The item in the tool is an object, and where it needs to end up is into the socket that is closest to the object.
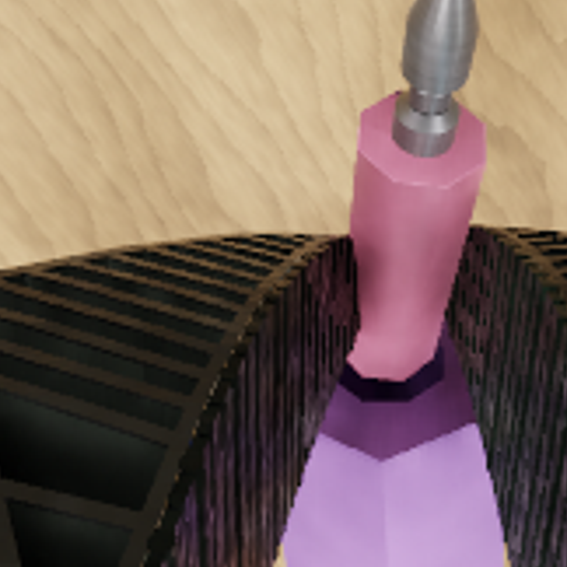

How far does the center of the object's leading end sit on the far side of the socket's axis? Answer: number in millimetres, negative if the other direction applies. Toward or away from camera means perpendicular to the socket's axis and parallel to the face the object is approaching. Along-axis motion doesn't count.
0
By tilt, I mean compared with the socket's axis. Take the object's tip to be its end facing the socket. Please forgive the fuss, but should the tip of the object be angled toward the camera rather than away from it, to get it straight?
Yes
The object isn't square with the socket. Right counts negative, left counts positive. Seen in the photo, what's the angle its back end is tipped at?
-7°
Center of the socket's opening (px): [388, 363]
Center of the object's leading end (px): [386, 336]
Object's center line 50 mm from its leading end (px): [440, 38]
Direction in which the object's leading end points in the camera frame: [-0.10, 0.60, 0.79]
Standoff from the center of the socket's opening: 4 mm
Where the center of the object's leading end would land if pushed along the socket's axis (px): [387, 361]
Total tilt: 23 degrees
